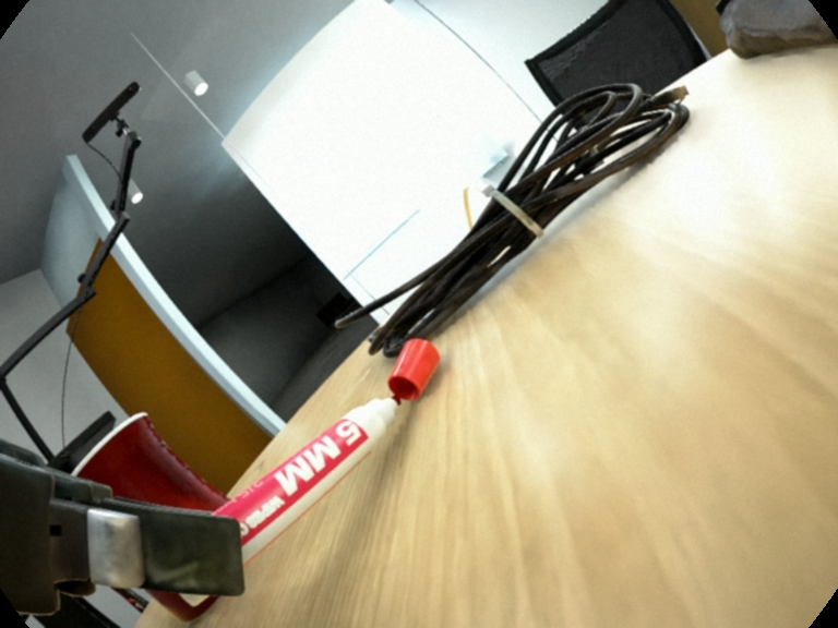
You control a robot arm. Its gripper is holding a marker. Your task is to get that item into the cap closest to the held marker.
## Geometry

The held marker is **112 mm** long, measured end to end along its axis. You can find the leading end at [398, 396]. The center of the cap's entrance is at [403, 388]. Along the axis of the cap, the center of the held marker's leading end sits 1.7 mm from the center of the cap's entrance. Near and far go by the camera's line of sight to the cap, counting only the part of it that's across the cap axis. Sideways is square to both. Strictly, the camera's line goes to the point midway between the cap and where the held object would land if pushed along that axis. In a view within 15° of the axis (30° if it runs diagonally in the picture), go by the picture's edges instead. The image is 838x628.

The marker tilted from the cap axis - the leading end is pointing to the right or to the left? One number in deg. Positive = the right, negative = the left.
+14
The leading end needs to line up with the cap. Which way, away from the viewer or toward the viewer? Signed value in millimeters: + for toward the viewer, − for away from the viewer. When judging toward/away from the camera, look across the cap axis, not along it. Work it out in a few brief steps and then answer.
Leading end at [398, 396], cap at [403, 388]
Gap along the axis ≈ 1.7 mm
Pushed straight in, it lands at [400, 393]
Its miss has a component of 6.1 px away from the viewer
Scale that way ≈ 1.43 px/mm
Offset = 6.1 / 1.43 = 4.3 mm
Final answer: +4.3
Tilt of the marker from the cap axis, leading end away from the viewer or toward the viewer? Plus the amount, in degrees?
6° away
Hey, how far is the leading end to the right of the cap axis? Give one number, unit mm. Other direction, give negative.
0.0
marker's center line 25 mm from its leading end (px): [362, 428]
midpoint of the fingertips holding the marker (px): [231, 551]
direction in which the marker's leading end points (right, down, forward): [0.52, -0.32, 0.79]
